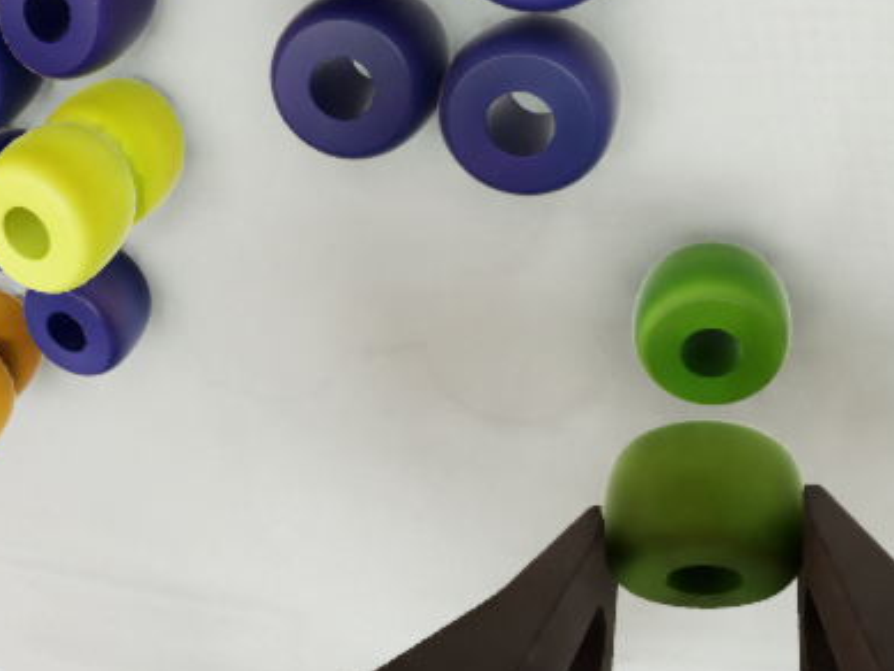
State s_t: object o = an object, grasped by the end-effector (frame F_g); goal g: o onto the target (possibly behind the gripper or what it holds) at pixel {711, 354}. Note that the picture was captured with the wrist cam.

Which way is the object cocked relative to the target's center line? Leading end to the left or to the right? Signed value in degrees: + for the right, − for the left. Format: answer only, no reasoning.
-1
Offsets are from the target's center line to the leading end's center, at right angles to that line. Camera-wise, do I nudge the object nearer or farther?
farther
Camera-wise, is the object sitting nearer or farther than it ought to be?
nearer
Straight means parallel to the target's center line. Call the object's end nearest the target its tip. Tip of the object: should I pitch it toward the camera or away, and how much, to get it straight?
Away, 17°
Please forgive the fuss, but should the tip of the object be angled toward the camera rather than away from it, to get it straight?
No
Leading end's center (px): [705, 460]
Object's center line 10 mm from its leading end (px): [704, 523]
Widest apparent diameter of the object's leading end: 180 px
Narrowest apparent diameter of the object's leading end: 87 px
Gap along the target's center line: 31.4 mm
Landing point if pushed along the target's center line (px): [709, 333]
